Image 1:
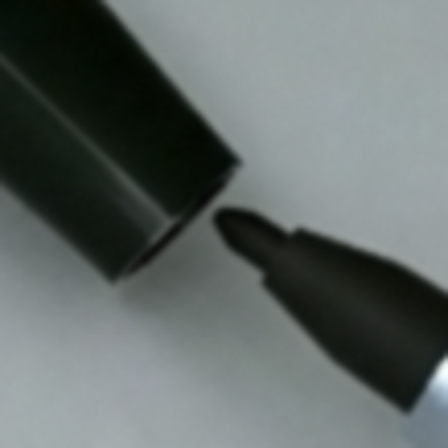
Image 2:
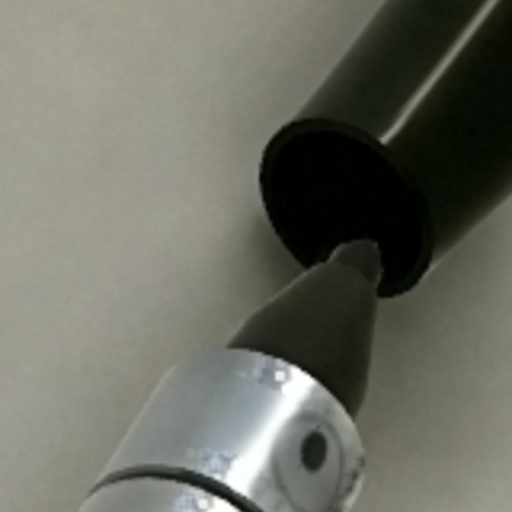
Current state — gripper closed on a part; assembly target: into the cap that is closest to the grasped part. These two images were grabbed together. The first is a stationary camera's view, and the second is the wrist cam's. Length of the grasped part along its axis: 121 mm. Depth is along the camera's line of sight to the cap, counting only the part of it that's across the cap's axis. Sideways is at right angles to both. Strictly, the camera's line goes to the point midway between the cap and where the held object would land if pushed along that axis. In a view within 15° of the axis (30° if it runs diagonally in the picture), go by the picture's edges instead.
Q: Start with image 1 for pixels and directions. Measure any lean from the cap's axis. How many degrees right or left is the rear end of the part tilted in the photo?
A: 12° right.
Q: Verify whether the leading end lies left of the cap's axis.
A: no
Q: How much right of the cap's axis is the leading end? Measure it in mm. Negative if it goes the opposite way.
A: 3.0
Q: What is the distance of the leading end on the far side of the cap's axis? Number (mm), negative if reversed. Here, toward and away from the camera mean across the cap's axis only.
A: 0.9
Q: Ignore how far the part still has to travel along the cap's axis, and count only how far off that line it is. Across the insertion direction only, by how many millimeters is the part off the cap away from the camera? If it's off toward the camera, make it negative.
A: +0.9 mm
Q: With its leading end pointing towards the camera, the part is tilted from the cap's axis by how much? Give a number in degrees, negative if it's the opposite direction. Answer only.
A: -3
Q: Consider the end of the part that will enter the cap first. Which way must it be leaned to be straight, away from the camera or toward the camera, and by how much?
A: Toward the camera, 3°
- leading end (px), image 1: [214, 211]
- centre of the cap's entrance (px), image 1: [178, 225]
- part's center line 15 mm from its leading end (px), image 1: [359, 308]
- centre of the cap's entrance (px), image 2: [345, 210]
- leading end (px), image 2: [369, 244]
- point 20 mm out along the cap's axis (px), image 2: [197, 357]
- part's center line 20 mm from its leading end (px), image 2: [276, 406]
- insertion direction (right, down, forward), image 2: [0.54, -0.64, 0.54]
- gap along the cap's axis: 1.2 mm
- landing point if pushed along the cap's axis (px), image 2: [377, 235]
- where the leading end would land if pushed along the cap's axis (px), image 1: [204, 201]
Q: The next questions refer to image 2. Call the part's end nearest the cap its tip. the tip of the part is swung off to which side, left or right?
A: left
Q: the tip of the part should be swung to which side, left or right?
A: right
